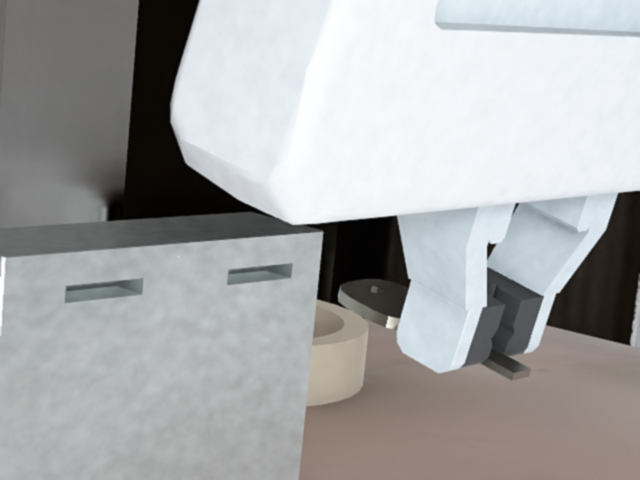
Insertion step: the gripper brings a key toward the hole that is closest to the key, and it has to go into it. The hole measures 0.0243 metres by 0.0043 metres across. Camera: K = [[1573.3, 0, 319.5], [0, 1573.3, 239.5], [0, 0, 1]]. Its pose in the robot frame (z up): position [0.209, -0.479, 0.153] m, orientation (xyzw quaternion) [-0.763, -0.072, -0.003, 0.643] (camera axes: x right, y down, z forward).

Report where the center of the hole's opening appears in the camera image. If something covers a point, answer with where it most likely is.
[260, 274]
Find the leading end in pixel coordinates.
[355, 285]
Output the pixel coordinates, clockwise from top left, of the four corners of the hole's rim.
[228, 269], [292, 263], [291, 278], [226, 285]
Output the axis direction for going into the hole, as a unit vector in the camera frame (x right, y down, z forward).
[-0.72, -0.19, 0.67]
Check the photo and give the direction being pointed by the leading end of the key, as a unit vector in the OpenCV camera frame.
[-0.71, -0.37, 0.60]
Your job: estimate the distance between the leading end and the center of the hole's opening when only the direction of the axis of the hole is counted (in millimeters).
34.9 mm
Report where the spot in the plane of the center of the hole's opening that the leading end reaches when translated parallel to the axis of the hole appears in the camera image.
[261, 258]
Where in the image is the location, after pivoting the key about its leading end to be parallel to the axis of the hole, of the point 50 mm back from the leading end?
[512, 330]
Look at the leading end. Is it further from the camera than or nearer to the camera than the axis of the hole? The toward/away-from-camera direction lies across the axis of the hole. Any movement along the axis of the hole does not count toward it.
Nearer
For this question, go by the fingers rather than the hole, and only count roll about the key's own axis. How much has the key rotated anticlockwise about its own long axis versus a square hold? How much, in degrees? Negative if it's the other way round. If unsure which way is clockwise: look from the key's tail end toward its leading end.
0
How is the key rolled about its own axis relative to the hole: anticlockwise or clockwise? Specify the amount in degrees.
Anticlockwise, 1°
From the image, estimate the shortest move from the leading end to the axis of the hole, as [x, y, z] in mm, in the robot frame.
[0.2, 0.2, -4.3]
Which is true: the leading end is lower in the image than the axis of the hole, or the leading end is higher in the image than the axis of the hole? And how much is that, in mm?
Higher, 4.0 mm
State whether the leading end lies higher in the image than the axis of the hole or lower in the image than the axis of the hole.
Higher
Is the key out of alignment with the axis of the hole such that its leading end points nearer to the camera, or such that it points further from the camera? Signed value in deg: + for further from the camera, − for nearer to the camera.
-5
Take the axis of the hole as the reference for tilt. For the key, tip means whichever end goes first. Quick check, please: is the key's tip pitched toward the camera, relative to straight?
Yes
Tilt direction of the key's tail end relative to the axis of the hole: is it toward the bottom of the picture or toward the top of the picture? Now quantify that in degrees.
Down, 10°
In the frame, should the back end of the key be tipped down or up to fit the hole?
up
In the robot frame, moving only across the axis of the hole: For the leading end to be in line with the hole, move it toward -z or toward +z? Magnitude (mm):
-z, 4.3 mm
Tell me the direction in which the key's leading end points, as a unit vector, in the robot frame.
[-0.79, 0.58, 0.19]
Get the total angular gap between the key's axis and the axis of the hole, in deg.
11°
